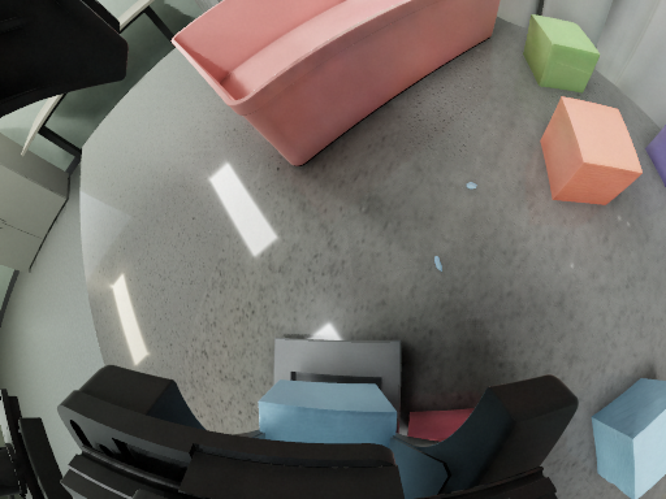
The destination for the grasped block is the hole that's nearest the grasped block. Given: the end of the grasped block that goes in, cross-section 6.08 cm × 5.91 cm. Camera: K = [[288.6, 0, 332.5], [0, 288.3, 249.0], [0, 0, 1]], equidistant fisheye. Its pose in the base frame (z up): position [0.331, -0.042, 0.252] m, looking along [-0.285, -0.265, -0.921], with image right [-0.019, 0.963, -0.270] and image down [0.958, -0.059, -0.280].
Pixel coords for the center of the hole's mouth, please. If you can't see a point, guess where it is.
[333, 417]

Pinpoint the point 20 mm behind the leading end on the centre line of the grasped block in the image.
[325, 436]

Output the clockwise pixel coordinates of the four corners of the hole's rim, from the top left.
[290, 371], [382, 376], [378, 461], [290, 450]

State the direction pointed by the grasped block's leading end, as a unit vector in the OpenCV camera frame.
[-0.01, 0.27, 0.96]

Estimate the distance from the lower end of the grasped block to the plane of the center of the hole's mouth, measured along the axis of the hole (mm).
19.3

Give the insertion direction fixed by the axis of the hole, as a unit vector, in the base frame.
[0.00, 0.00, -1.00]

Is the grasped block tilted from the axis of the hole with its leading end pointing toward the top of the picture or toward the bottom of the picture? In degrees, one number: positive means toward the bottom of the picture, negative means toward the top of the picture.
-1

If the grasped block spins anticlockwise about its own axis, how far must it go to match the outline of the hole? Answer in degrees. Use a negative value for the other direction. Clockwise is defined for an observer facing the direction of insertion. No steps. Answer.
+1

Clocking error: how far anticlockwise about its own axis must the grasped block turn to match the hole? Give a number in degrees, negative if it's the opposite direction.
+1

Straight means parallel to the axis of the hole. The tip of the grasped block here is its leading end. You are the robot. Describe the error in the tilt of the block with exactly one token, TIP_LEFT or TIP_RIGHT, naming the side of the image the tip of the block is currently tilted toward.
TIP_LEFT

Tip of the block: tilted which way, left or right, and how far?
16° to the left

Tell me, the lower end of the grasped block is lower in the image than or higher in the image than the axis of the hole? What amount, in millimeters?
0.3 mm higher

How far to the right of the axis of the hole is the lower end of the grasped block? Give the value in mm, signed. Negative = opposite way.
+0.5

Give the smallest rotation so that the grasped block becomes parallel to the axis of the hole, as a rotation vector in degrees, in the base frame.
[16, -1, 0]

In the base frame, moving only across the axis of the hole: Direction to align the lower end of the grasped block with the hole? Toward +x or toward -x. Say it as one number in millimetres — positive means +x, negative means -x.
+0.3
